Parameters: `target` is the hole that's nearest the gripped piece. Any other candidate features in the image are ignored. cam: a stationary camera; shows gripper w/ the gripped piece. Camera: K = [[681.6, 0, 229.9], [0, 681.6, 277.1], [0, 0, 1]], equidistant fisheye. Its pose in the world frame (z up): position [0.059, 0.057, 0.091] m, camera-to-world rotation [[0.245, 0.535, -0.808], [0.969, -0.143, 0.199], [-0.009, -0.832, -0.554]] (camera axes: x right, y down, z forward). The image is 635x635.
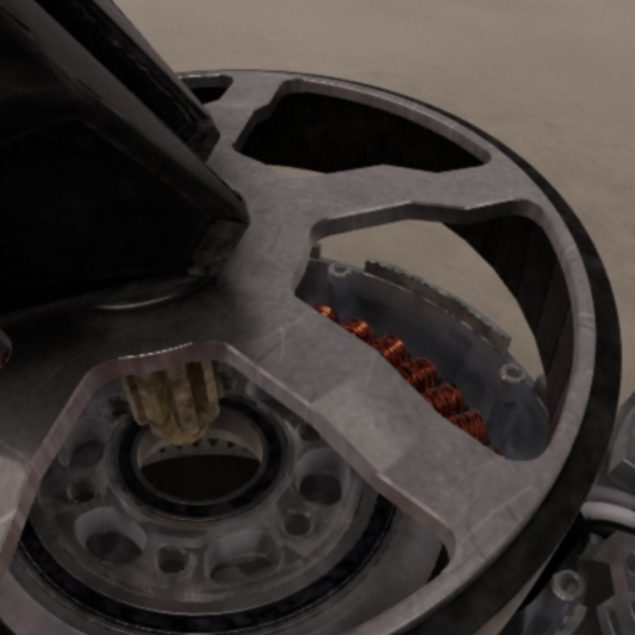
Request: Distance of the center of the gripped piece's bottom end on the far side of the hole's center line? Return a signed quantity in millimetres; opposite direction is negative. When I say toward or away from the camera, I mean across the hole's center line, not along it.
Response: 1.8
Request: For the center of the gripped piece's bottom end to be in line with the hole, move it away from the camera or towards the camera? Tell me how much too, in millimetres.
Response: Towards, 1.8 mm
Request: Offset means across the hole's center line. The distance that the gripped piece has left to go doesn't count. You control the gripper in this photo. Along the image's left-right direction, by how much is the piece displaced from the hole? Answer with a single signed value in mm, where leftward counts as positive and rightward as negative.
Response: +1.7 mm
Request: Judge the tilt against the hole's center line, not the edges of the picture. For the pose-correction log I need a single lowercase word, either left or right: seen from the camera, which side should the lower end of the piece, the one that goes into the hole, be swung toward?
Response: left
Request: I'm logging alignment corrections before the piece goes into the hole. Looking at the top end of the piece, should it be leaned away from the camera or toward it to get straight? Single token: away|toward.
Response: away
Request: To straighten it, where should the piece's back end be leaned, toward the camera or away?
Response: It should be leaned away from the camera.
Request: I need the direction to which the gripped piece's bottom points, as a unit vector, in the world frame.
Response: [-0.09, 0.12, -0.99]
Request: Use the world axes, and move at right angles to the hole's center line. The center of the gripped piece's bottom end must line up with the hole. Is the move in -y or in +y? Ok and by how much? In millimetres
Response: +y, 1.4 mm
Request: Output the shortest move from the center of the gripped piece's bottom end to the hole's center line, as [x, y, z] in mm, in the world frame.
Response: [2.0, 1.4, 0.0]
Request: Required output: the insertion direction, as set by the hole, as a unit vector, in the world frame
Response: [0.00, 0.00, -1.00]
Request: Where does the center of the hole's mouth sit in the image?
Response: (199, 450)
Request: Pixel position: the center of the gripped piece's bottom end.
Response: (183, 424)
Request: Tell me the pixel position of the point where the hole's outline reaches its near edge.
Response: (203, 499)
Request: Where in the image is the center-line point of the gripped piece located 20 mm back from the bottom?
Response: (153, 301)
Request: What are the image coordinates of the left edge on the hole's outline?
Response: (136, 454)
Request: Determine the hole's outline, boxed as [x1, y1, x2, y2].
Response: [137, 407, 262, 499]
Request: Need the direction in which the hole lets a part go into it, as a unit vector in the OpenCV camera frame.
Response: [0.01, 0.83, 0.55]
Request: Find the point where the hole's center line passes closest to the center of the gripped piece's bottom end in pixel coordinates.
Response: (198, 434)
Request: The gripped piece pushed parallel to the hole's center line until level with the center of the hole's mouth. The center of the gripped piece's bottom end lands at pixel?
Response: (184, 440)
